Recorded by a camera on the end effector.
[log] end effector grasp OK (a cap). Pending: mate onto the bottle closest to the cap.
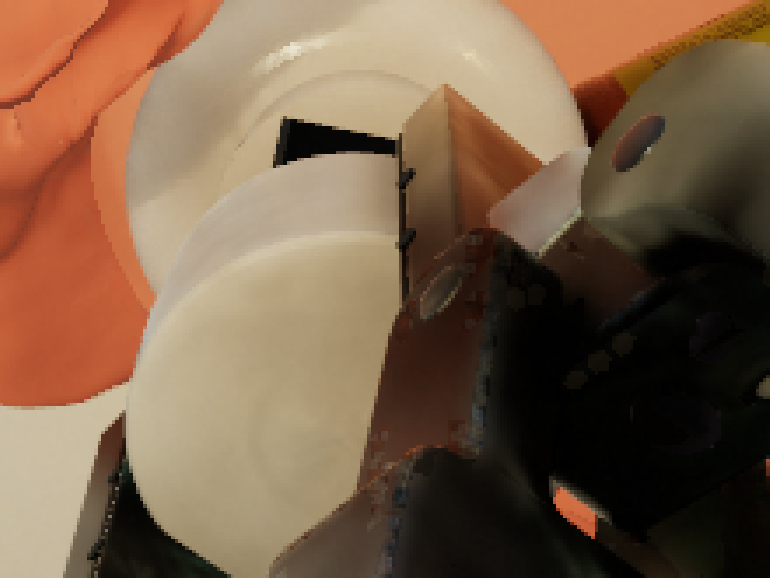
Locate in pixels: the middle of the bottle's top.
[360, 232]
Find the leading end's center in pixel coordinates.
[356, 330]
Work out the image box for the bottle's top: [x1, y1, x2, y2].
[212, 87, 507, 373]
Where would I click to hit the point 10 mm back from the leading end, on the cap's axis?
[354, 383]
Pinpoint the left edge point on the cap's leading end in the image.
[159, 334]
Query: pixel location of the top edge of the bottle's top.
[358, 85]
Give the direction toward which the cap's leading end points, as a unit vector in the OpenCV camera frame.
[-0.09, -0.38, 0.92]
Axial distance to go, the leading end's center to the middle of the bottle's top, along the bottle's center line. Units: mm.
Hard to tell from nearly end-on: roughly 4 to 21 mm. A look from the side would settle it.
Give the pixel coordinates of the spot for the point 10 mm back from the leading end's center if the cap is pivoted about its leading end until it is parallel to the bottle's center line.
[354, 360]
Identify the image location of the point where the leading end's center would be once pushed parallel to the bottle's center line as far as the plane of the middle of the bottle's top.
[357, 298]
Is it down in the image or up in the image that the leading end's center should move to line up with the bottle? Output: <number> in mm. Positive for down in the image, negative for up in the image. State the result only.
-7.2
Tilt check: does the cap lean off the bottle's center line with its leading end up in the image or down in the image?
Up
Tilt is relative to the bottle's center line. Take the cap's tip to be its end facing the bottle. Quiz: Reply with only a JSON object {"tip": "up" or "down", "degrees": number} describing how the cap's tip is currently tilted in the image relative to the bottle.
{"tip": "up", "degrees": 13}
